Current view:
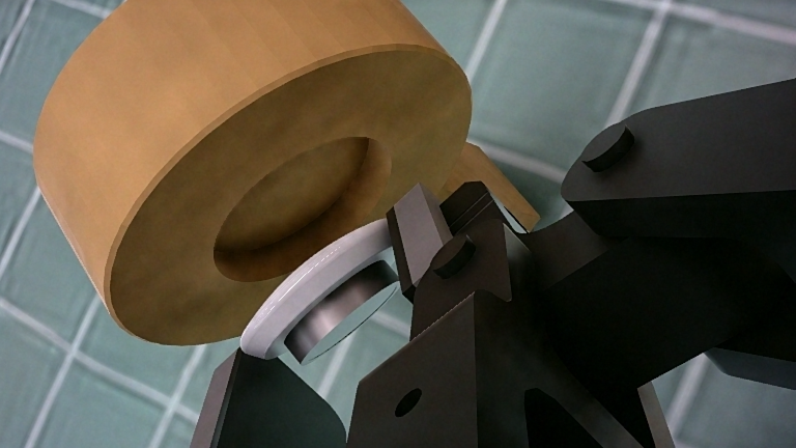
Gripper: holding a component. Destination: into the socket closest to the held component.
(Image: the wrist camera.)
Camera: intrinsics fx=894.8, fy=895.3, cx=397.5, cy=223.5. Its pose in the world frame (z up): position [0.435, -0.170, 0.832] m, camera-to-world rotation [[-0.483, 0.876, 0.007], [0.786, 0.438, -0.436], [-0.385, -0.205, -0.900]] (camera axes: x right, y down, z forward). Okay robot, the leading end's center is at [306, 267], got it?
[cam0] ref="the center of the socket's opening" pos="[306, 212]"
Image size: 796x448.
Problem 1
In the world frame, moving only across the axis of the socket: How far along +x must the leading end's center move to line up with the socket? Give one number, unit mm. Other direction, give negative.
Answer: -4

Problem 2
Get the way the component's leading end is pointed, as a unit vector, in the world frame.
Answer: [-0.34, -0.91, 0.24]

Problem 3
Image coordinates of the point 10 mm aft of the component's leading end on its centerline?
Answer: [349, 319]

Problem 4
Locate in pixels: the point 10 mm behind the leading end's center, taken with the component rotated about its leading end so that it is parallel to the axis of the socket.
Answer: [343, 319]

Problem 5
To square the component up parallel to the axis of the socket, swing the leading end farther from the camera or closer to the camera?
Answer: farther

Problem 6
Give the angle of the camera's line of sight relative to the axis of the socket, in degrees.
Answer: 62

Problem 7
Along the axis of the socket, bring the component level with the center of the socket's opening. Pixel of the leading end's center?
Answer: [279, 229]

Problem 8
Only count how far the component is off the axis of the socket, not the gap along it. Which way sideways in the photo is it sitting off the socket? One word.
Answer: left

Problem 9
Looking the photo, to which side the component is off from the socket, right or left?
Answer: Left

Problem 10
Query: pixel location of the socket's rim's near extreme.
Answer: [275, 167]

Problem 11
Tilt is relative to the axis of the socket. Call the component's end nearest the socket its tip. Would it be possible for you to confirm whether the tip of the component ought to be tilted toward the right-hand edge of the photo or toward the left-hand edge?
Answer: It ought to be tilted toward the right-hand edge.

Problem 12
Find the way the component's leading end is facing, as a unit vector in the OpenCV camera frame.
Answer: [-0.64, -0.75, 0.17]

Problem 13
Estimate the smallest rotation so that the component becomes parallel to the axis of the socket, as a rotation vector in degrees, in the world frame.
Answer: [13, -5, 0]

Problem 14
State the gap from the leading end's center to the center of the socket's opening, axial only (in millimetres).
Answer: 8
